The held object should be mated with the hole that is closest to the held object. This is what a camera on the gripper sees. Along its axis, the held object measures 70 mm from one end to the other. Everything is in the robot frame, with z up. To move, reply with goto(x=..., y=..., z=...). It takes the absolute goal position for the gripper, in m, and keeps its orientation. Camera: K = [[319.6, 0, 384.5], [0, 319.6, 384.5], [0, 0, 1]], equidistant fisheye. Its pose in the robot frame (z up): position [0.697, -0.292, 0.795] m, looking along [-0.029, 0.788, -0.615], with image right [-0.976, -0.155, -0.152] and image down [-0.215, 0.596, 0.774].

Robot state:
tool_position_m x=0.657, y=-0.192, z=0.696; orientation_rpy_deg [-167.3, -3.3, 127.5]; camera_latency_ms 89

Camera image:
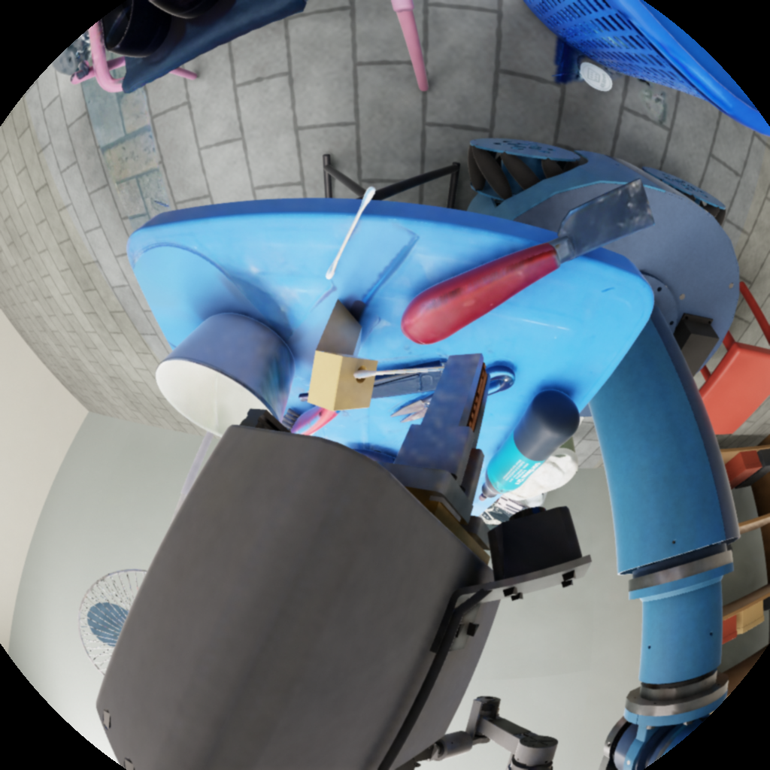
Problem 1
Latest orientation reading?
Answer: [-167.3, -3.3, 127.5]
